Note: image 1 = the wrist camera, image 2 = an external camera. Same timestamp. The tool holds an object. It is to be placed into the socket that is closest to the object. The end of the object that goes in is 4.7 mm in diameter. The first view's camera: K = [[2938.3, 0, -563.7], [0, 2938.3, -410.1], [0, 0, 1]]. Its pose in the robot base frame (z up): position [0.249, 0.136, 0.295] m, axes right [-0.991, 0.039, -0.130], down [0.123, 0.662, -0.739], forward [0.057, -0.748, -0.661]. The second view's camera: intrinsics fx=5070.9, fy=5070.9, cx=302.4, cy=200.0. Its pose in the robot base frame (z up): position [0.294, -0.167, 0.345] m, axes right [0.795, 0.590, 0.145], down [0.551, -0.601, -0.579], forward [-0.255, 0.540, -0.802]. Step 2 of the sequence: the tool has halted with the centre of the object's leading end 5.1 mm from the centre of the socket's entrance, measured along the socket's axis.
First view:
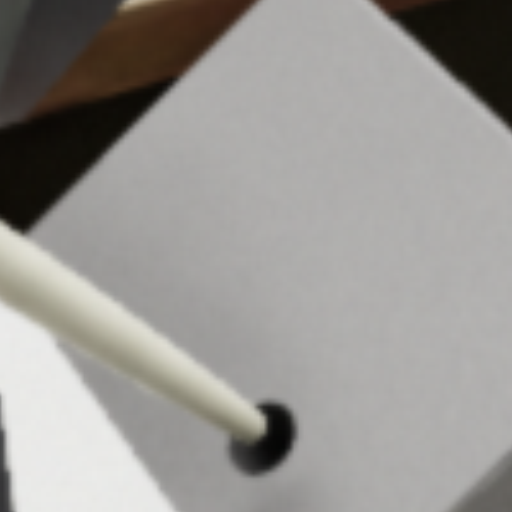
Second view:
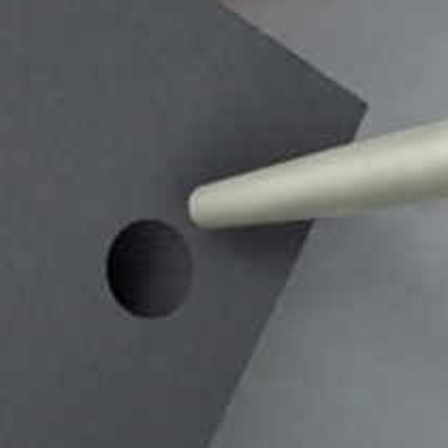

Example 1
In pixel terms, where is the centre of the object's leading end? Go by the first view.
(254, 429)
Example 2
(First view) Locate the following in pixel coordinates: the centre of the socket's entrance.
(261, 438)
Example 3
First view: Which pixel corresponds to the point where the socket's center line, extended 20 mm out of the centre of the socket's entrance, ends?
(112, 318)
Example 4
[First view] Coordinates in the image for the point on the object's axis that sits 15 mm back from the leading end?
(145, 356)
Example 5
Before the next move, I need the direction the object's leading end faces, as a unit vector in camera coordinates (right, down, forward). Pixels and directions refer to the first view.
[0.70, 0.52, 0.49]
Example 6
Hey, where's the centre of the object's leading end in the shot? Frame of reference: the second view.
(202, 208)
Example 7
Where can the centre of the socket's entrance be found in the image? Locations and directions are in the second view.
(149, 269)
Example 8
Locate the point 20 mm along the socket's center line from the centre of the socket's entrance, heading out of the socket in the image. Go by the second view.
(308, 256)
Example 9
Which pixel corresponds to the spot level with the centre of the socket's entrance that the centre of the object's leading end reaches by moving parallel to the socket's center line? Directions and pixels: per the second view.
(163, 212)
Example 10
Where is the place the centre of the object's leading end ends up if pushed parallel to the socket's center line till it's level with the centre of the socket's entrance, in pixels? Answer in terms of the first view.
(291, 459)
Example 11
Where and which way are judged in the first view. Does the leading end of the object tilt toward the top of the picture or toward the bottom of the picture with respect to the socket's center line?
Up
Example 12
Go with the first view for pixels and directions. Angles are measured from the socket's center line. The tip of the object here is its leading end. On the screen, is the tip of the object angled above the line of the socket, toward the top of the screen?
Yes
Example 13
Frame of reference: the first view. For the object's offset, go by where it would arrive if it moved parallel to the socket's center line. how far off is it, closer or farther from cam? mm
closer, 3.9 mm
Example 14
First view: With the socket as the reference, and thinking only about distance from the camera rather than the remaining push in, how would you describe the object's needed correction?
Further from the camera
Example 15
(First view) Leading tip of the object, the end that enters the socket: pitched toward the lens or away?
Away
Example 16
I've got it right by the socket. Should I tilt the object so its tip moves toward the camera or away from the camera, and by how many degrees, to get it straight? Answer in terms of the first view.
Tip toward the camera, 6°
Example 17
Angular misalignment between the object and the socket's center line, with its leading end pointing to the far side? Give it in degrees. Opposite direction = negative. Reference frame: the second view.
-6
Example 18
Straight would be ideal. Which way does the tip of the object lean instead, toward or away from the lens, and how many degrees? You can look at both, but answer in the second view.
Toward the lens, 6°
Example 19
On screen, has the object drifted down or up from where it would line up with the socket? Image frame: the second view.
Up
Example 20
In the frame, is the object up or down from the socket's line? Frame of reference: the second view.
It's up from the line in the frame.
